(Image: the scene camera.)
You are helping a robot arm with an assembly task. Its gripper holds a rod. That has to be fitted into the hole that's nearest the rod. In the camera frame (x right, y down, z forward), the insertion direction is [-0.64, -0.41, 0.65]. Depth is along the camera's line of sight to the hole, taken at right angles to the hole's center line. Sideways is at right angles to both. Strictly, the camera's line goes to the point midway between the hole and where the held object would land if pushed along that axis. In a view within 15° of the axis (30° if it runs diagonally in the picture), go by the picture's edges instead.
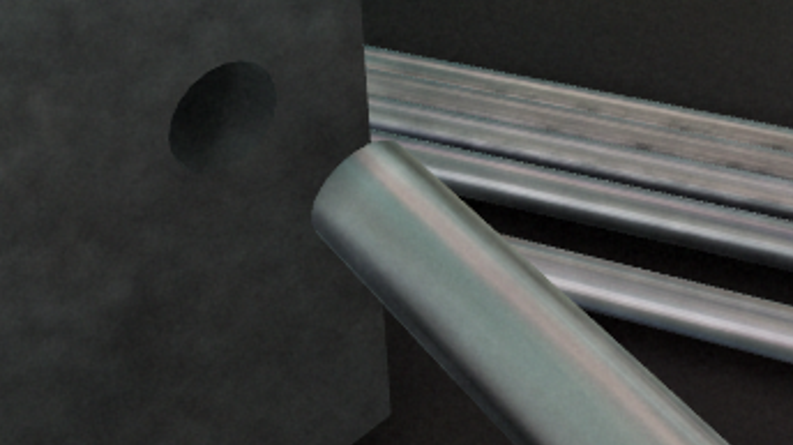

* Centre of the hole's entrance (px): [224, 118]
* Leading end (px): [359, 188]
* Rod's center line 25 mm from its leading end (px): [552, 379]
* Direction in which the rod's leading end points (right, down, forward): [-0.62, -0.53, 0.58]
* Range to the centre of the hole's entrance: 10.5 cm
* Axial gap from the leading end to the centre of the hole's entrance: 17.1 mm
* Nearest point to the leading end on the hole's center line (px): [325, 203]
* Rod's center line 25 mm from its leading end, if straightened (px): [560, 350]
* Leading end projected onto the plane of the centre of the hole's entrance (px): [257, 106]
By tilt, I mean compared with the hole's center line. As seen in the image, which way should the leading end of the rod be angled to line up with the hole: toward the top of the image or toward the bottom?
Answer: bottom
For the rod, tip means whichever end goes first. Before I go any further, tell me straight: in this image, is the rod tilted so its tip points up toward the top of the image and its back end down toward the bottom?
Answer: Yes
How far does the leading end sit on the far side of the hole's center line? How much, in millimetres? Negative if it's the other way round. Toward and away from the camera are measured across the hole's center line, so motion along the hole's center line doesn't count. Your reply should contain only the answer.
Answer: 2.6
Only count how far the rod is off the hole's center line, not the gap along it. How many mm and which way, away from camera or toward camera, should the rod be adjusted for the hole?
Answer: 2.6 mm toward the camera.
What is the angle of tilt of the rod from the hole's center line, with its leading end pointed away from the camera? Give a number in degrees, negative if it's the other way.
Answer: -6
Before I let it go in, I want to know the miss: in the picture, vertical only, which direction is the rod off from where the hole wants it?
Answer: Up
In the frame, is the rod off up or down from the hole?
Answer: up
